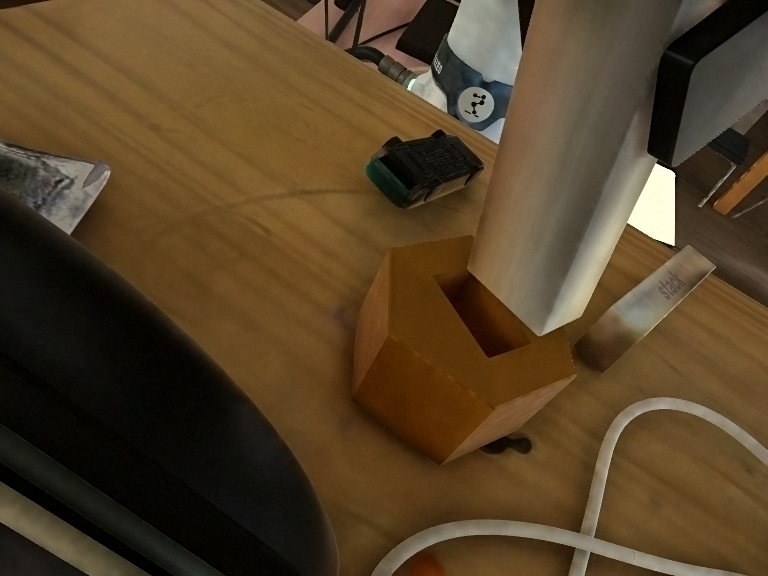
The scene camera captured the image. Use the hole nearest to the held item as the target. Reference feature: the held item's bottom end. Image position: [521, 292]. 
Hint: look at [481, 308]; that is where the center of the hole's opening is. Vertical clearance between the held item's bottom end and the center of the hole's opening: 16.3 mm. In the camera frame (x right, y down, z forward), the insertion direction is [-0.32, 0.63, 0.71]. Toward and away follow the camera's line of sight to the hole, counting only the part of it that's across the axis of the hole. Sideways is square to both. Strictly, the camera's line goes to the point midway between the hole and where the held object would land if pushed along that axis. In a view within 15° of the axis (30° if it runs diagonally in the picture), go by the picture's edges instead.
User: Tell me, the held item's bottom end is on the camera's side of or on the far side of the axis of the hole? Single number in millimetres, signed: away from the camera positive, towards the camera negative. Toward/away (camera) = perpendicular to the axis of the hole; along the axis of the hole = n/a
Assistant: -4.8
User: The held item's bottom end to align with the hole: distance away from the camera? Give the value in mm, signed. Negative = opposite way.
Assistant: 4.8
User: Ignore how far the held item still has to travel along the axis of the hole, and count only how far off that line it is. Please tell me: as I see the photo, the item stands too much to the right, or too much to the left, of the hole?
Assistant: Too much to the right
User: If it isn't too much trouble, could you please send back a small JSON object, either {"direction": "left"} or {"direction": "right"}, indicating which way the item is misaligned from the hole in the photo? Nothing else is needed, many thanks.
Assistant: {"direction": "right"}
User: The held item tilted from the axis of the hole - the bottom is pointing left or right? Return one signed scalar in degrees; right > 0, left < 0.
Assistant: 14
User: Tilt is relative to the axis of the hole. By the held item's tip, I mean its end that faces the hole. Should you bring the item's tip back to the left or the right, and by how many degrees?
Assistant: The left, 14°
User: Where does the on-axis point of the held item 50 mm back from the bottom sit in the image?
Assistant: [595, 89]
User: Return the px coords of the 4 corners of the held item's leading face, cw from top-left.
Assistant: [465, 269], [507, 253], [582, 317], [538, 338]
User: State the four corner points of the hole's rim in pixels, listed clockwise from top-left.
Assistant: [431, 275], [475, 266], [532, 343], [488, 358]
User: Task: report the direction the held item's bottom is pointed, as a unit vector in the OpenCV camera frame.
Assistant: [-0.09, 0.73, 0.67]
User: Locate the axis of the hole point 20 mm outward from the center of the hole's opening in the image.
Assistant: [517, 259]
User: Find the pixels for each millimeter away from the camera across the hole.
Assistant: 2.4
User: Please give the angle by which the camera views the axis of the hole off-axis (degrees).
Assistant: 49°
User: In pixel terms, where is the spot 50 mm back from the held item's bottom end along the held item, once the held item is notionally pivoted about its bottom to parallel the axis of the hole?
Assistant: [663, 114]
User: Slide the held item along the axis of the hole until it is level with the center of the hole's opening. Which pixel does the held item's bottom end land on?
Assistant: [490, 331]
